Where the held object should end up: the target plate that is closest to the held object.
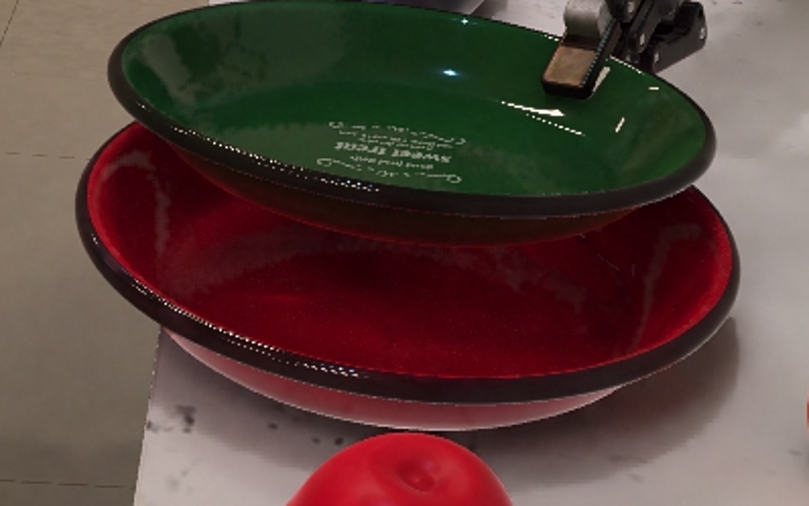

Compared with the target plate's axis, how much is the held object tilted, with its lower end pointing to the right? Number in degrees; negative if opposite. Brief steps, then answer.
Lower end at (405, 163)
30 mm back along its center line: (415, 88)
If it were straight, that would be at (414, 90)
The difference has a component of 0.9 px to the right
At about 2.68 px/mm, that's 0.9 / 2.68 = 0.3 mm
Its top leans asin(0.3 / 30) = 1° that way, so its lower end points to the left
=> -1
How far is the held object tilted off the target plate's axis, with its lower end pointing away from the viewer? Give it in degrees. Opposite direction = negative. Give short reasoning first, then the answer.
If it were straight, the held object would be seen about 65° from end-on
It's seen about 70° from end-on
Its top leans 70 - 65 = 5° away from the viewer, so its lower end points toward the viewer
=> -5
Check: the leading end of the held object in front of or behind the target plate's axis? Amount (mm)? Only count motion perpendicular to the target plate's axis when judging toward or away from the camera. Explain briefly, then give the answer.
Lower end at (405, 163), target plate at (412, 206)
Gap along the axis ≈ 10.3 mm
Pushed straight in, it lands at (402, 187)
Its miss has a component of 18.0 px away from the viewer
Scale that way ≈ 1.16 px/mm
Offset = 18.0 / 1.16 = 15.5 mm
=> behind, 15.5 mm
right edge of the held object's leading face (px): (619, 192)
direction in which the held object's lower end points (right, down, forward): [-0.13, 0.93, 0.34]
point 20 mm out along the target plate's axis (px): (418, 158)
